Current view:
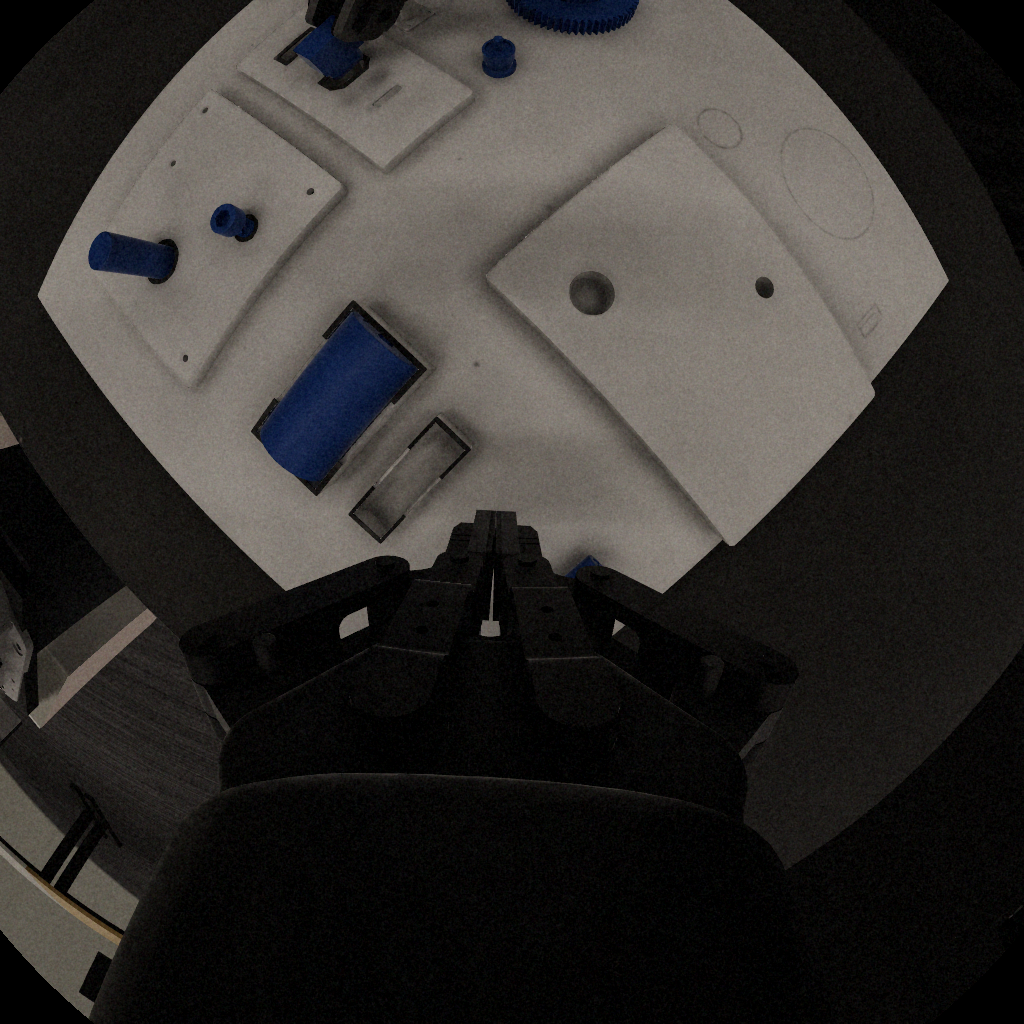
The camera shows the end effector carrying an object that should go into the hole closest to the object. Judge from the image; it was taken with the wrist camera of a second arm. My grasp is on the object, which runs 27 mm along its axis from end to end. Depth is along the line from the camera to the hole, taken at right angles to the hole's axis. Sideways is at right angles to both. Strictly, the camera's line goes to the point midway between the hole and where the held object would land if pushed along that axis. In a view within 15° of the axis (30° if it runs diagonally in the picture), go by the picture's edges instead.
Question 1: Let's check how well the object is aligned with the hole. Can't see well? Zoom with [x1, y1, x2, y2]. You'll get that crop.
[280, 0, 390, 110]
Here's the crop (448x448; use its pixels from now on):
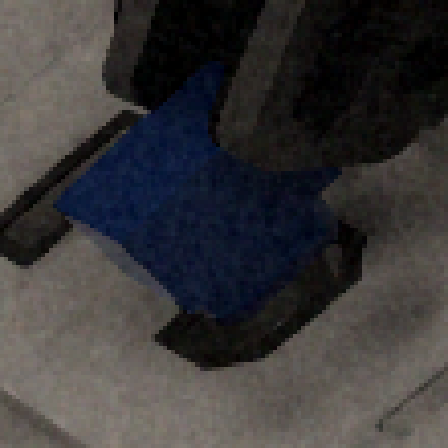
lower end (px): (271, 265)
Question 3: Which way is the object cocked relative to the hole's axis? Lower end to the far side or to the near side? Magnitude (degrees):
1° to the far side
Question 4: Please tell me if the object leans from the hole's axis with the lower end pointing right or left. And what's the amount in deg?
6° right
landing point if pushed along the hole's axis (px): (282, 284)
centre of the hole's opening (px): (269, 293)
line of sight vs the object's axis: 42°
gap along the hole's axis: 4.0 mm
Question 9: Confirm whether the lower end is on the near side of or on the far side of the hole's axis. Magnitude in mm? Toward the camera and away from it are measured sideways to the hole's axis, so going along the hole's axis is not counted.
0.3 mm to the far side
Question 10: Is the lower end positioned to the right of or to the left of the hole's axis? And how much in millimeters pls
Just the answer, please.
1.6 mm right
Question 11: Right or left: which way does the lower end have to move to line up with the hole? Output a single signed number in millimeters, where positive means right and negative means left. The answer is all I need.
-1.6
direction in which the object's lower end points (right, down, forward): [0.08, -0.38, 0.92]
